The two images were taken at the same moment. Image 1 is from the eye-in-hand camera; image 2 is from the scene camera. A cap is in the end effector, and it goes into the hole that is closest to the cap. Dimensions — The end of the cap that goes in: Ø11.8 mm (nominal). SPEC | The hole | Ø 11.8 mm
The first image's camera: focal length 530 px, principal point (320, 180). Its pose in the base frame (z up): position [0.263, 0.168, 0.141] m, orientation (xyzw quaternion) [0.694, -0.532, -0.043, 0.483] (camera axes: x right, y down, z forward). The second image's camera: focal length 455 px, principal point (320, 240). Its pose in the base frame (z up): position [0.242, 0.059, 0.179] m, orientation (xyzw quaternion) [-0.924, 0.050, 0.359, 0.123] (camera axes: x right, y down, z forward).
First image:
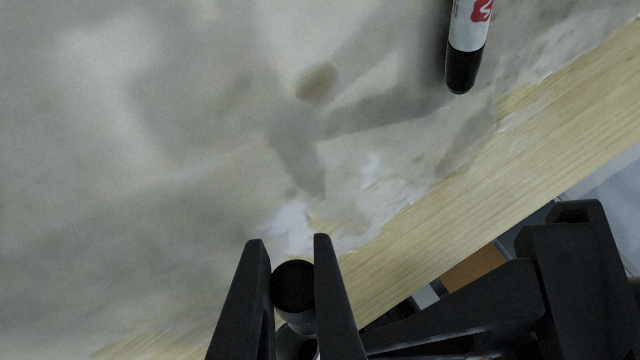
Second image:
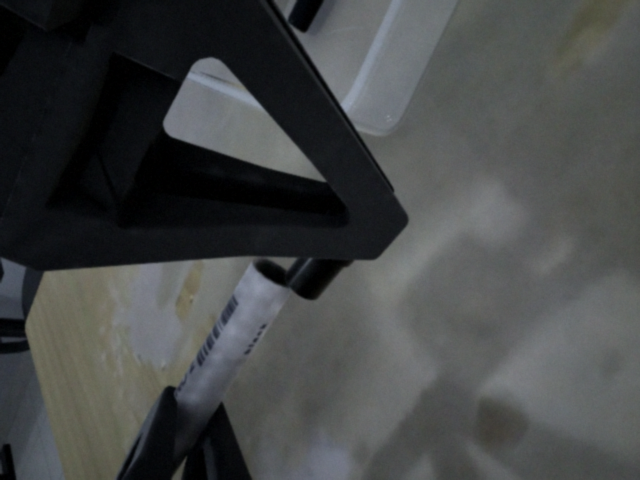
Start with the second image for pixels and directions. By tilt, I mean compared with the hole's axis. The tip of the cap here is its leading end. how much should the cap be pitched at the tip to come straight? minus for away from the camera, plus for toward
+7.1°

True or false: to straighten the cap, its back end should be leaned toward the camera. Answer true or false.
false

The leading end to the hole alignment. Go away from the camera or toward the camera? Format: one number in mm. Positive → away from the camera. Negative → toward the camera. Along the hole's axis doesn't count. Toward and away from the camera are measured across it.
0.9

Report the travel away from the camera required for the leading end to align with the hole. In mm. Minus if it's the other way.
0.9

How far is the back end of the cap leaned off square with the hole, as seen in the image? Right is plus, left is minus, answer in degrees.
4.6°

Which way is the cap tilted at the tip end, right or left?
Left

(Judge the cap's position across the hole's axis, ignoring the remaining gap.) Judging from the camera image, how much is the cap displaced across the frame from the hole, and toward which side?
8.6 mm toward the right

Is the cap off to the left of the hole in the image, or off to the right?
It's off to the right.
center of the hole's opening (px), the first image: (295, 345)
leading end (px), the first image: (307, 314)
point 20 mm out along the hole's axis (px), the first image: (271, 328)
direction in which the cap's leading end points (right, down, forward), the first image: [0.11, 0.51, 0.85]
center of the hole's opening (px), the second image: (274, 272)
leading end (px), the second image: (301, 285)
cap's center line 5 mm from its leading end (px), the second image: (311, 273)
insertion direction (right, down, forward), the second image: [-0.52, 0.81, 0.28]
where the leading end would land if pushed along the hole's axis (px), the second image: (299, 289)
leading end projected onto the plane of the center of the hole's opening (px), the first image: (309, 315)
